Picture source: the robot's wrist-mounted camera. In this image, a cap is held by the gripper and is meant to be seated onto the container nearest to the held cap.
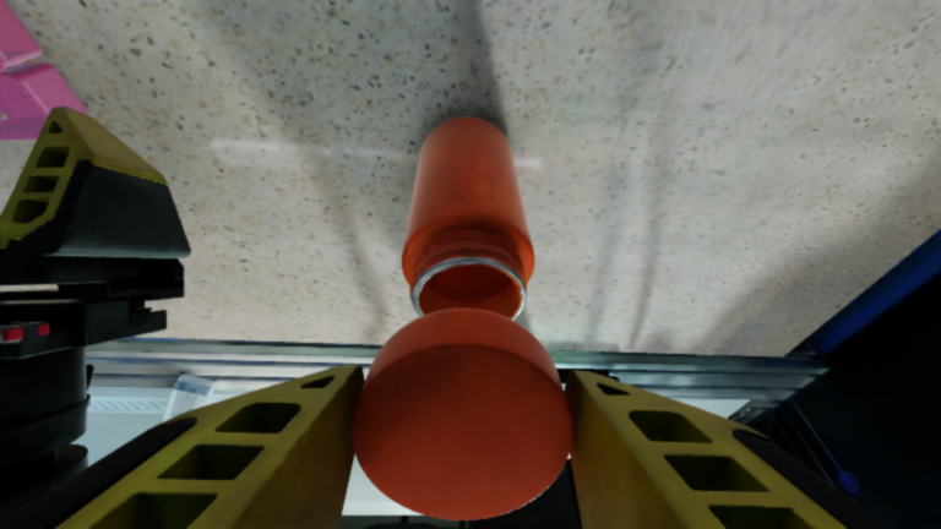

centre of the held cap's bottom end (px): (463, 390)

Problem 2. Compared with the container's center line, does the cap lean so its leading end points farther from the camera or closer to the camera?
farther

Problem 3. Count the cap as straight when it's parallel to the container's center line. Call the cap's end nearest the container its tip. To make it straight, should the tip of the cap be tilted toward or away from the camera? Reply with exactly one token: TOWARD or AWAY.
TOWARD
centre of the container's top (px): (469, 301)
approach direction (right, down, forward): [-0.02, -0.69, 0.72]

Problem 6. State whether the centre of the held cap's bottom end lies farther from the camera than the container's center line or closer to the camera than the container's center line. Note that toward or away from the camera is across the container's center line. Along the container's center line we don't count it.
closer
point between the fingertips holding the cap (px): (463, 384)
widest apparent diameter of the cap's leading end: 182 px
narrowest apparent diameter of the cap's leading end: 152 px

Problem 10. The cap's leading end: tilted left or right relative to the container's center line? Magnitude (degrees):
right, 1°
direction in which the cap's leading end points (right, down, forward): [-0.01, -0.32, 0.95]
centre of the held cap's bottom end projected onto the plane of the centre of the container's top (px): (462, 291)
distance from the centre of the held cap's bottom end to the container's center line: 6.0 mm
